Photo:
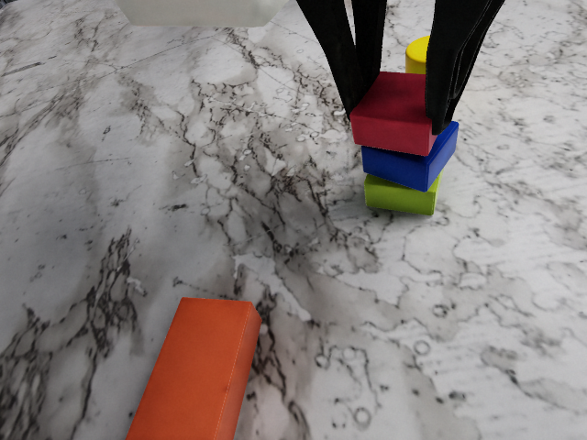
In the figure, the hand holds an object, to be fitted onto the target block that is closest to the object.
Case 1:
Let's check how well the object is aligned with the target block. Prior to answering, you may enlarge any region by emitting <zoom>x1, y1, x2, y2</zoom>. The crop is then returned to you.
<zoom>260, 0, 470, 210</zoom>
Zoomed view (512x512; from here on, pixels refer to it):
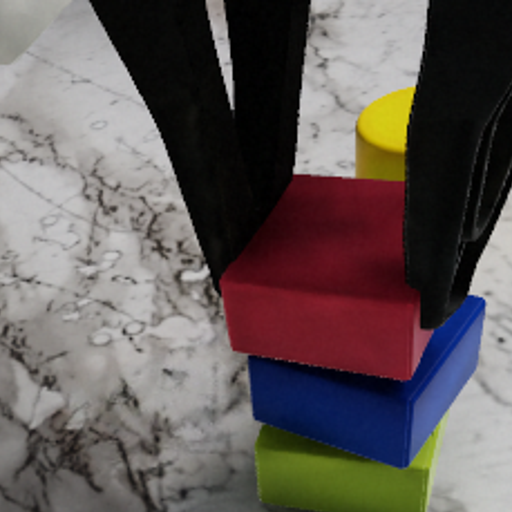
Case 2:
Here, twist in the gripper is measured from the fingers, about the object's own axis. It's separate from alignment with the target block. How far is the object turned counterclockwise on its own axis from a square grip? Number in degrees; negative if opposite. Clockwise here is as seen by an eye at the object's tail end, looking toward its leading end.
1
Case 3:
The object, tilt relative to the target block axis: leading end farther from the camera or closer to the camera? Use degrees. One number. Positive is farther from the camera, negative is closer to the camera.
3
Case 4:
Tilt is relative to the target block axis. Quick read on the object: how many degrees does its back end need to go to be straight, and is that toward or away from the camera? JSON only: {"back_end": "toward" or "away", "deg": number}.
{"back_end": "away", "deg": 3}
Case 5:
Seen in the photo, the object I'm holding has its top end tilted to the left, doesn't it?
Yes
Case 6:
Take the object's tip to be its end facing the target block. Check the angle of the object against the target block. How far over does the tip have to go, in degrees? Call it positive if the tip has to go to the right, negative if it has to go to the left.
-2°
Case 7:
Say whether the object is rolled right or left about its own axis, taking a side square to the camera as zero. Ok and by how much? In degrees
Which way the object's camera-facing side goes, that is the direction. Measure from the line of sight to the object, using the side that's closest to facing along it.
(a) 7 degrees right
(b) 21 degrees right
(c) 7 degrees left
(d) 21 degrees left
d
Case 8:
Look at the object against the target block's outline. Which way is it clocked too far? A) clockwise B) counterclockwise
B
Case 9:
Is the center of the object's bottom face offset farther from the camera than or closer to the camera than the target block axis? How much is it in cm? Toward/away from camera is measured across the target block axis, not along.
farther, 0.11 cm
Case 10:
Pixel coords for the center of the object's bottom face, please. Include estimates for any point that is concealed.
(346, 308)
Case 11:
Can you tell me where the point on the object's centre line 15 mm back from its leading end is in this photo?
(343, 233)
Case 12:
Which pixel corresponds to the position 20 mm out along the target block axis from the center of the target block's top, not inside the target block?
(368, 220)
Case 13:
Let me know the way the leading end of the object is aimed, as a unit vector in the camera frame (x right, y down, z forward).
[0.25, 0.60, 0.76]
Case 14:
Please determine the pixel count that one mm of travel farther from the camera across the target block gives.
3.7
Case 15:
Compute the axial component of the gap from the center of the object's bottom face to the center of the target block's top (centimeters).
0.28 cm
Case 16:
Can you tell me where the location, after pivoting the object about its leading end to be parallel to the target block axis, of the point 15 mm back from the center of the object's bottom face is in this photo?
(347, 230)
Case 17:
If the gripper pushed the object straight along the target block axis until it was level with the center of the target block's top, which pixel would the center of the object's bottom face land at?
(346, 322)
